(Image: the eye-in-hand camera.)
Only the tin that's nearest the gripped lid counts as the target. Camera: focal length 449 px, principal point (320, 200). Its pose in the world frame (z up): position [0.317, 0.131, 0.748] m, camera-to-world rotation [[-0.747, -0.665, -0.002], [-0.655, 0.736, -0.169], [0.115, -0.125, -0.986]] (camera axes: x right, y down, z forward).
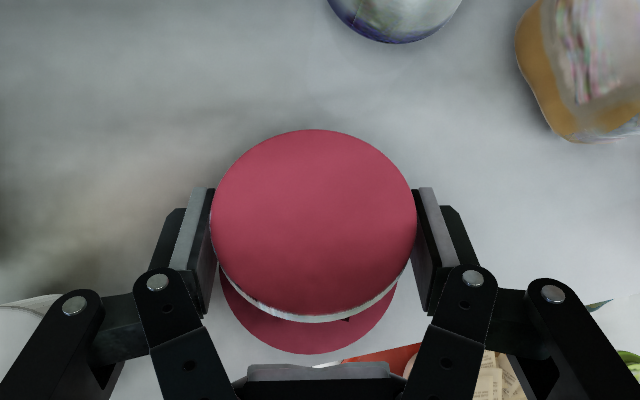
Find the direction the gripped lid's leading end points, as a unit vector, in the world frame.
[-0.32, 0.21, -0.93]
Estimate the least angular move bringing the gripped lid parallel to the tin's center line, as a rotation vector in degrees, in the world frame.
[-12, -19, 0]
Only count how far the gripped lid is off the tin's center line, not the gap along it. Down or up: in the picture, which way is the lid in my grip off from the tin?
up
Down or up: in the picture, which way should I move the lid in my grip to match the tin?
down
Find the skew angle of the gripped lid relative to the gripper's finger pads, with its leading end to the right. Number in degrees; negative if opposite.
0
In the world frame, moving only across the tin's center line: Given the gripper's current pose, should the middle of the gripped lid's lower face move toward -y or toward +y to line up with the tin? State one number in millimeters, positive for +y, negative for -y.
8.9
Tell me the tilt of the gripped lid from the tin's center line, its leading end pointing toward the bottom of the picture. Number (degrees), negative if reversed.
21
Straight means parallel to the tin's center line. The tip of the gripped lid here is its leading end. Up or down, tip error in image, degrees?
Down 21°
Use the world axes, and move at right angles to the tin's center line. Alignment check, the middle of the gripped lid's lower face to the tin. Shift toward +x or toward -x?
-x
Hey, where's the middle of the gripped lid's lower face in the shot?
(313, 222)
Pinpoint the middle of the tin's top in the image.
(311, 260)
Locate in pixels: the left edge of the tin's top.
(217, 260)
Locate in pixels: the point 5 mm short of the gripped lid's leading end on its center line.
(313, 215)
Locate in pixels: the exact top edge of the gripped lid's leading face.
(314, 141)
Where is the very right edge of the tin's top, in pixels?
(400, 260)
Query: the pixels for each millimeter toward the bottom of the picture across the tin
2.8
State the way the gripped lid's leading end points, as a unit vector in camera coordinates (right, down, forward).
[0.00, 0.48, 0.88]
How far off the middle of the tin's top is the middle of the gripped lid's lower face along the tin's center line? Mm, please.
Can't tell exactly when looking along the axis: about 13 to 30 mm. A look from the side would settle it.
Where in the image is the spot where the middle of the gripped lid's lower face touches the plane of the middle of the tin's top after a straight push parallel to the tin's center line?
(309, 225)
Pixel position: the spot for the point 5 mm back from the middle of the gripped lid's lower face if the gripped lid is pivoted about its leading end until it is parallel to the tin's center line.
(315, 221)
